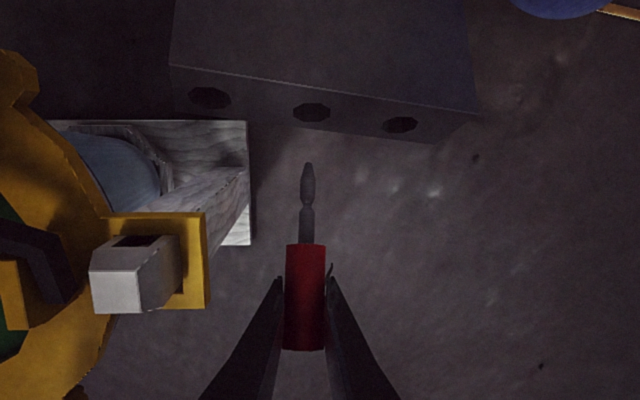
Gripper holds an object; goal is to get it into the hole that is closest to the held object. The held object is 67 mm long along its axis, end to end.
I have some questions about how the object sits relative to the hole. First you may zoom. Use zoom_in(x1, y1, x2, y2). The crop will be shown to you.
zoom_in(110, 60, 390, 340)
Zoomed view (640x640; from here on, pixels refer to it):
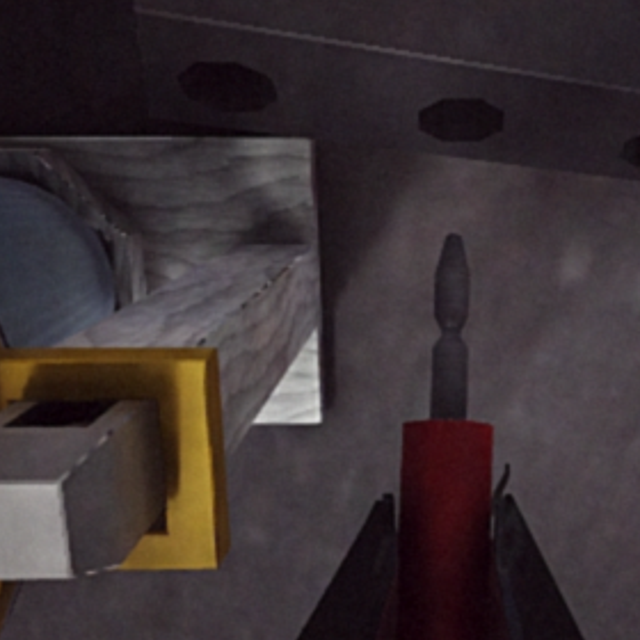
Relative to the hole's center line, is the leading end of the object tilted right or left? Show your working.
Leading end at (453, 235)
50 mm back along its center line: (444, 541)
If it were straight, that would be at (454, 541)
The difference has a component of 10.3 px left
At about 6.53 px/mm, that's 10.3 / 6.53 = 1.6 mm
Its tail end leans asin(1.6 / 50) = 2° that way, so its leading end points right
So: Right
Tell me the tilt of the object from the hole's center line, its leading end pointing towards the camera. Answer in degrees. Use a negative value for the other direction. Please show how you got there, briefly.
If it were straight, the object would be seen about 68° from end-on
It's seen about 69° from end-on
Its tail end leans 69 - 68 = 1° away from the camera, so its leading end points towards the camera
So: 1
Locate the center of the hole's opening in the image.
(461, 121)
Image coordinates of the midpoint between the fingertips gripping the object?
(445, 516)
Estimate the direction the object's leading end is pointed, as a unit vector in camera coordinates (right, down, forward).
[0.02, -0.97, 0.26]
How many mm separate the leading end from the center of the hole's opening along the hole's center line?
22.2 mm
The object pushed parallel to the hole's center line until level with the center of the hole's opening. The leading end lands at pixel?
(453, 118)
